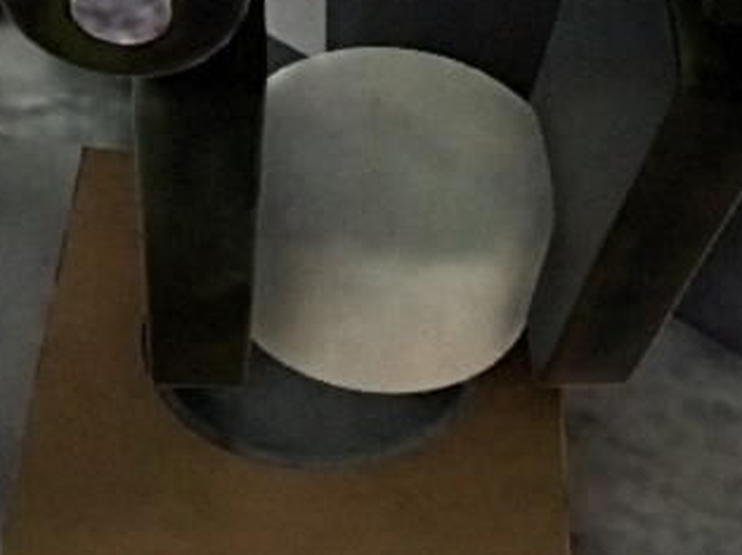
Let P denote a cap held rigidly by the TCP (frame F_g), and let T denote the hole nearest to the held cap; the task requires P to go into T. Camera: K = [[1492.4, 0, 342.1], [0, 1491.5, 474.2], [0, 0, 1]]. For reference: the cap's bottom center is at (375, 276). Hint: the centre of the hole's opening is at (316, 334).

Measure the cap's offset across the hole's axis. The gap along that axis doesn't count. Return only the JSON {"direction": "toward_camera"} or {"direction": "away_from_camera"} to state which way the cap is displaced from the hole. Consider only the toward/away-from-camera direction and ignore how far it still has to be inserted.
{"direction": "away_from_camera"}
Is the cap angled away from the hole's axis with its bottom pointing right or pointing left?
left
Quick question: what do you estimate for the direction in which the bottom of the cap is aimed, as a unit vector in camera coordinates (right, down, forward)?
[-0.11, 0.57, 0.81]
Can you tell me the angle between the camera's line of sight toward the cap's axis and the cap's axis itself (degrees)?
43°
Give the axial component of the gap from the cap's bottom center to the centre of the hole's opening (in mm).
4.6 mm
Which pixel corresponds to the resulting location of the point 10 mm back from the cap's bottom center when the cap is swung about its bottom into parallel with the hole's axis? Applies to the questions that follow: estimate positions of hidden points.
(381, 185)
